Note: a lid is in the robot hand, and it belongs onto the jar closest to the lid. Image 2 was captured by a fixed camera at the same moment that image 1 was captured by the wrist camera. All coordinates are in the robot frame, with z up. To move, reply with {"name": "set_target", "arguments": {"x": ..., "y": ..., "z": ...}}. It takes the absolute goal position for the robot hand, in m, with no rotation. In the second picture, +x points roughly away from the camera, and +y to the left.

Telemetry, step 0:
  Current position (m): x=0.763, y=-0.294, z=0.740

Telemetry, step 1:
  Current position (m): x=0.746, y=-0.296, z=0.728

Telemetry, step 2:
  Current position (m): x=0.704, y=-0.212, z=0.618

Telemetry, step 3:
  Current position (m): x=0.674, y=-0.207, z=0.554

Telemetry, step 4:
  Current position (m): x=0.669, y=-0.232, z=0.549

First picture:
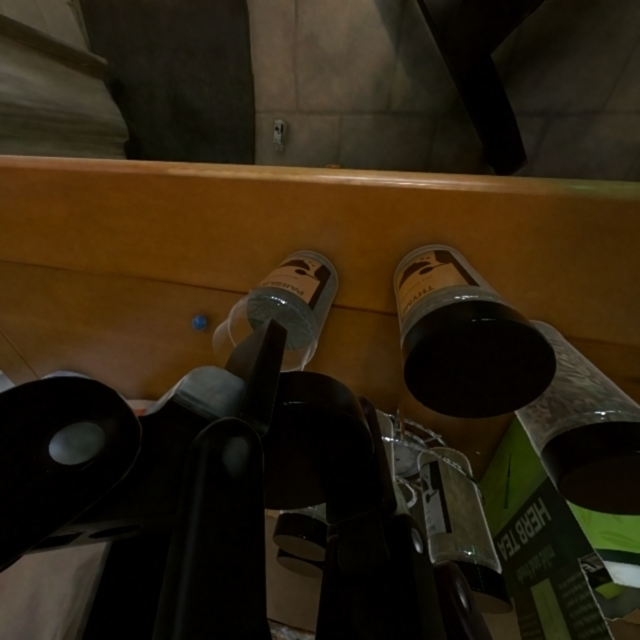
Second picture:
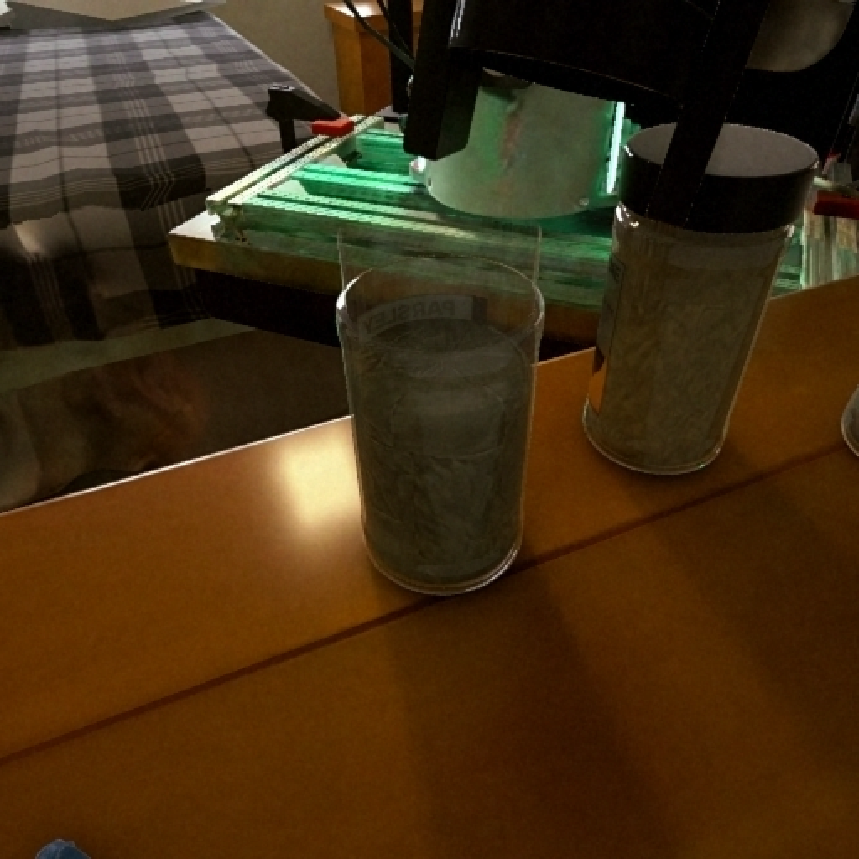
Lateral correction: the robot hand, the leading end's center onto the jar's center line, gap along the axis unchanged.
{"name": "set_target", "arguments": {"x": 0.658, "y": -0.210, "z": 0.549}}
